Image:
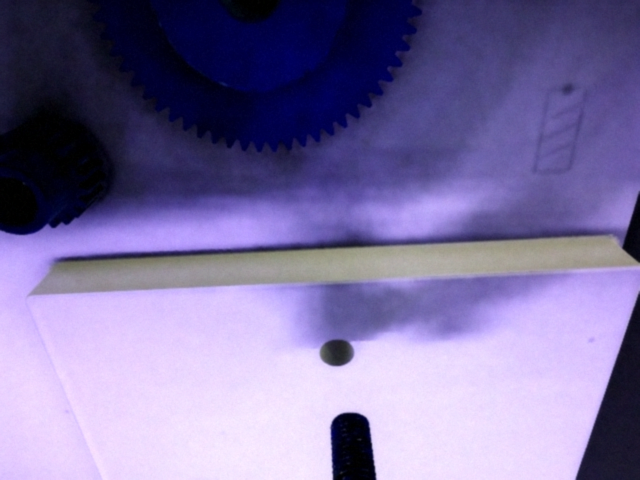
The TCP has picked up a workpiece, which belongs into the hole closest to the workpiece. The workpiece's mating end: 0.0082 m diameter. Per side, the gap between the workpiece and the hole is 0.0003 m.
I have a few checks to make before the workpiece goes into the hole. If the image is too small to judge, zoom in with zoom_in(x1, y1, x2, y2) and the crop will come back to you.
zoom_in(200, 240, 440, 480)
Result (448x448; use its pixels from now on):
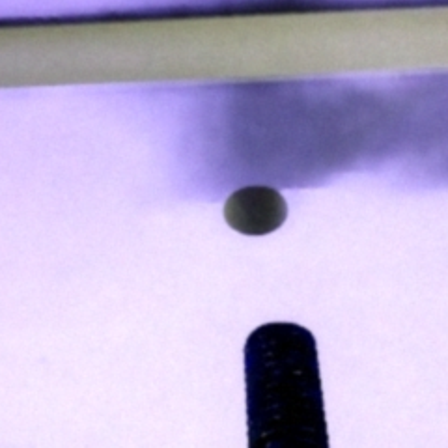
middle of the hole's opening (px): [255, 211]
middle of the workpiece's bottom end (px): [279, 343]
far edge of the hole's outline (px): [257, 235]
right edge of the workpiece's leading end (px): [316, 341]
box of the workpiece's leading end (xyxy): [243, 317, 316, 367]
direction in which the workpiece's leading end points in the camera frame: [0.00, -0.48, 0.88]
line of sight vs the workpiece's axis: 50 deg

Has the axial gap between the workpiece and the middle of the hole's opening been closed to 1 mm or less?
no
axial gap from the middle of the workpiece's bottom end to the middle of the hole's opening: 25 mm
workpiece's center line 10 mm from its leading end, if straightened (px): [286, 422]

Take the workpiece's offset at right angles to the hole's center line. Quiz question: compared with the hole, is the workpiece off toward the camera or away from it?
Toward it

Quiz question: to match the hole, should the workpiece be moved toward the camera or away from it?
Away from it
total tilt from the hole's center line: 1 deg
